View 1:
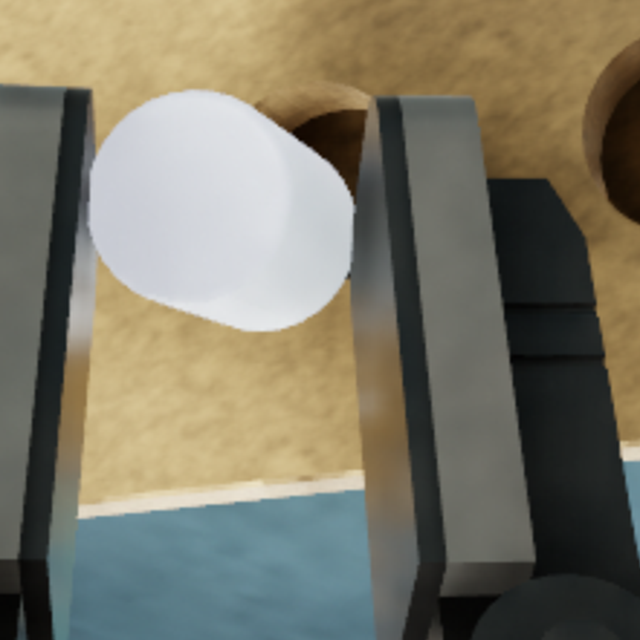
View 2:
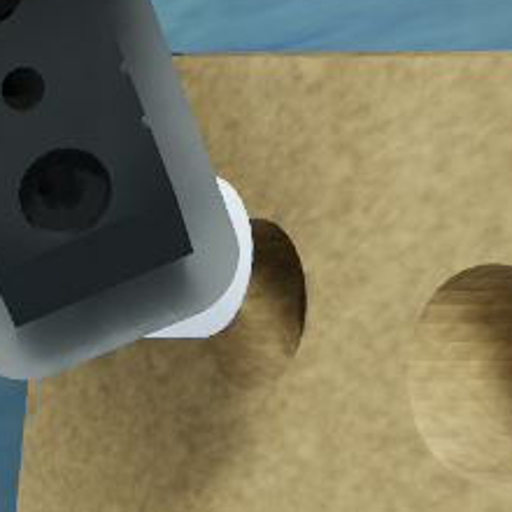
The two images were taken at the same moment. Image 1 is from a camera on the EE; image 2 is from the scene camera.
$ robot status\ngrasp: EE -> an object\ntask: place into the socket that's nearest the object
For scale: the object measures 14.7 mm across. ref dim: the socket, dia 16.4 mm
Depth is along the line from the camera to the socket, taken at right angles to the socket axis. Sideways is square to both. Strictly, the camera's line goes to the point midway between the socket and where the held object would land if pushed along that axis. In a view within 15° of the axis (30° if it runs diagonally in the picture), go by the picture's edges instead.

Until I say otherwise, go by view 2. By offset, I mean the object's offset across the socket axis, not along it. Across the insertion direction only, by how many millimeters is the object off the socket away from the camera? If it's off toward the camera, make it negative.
-3.1 mm

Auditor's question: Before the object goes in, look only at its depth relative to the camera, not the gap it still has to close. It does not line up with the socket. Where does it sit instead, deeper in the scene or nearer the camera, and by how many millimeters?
Nearer the camera, 3.1 mm

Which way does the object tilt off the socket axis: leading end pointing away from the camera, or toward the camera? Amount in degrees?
1° toward
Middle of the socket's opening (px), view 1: [313, 183]
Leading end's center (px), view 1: [265, 235]
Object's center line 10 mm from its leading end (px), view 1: [226, 216]
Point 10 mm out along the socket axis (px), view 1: [278, 161]
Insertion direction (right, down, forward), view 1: [0.24, 0.12, 0.96]
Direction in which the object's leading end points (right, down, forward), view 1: [0.24, 0.13, 0.96]
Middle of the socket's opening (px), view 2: [251, 305]
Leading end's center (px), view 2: [207, 256]
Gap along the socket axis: 6.9 mm
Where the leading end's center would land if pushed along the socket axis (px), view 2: [273, 257]
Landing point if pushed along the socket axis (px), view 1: [290, 247]

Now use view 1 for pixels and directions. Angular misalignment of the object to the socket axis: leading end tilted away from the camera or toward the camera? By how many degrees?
0°
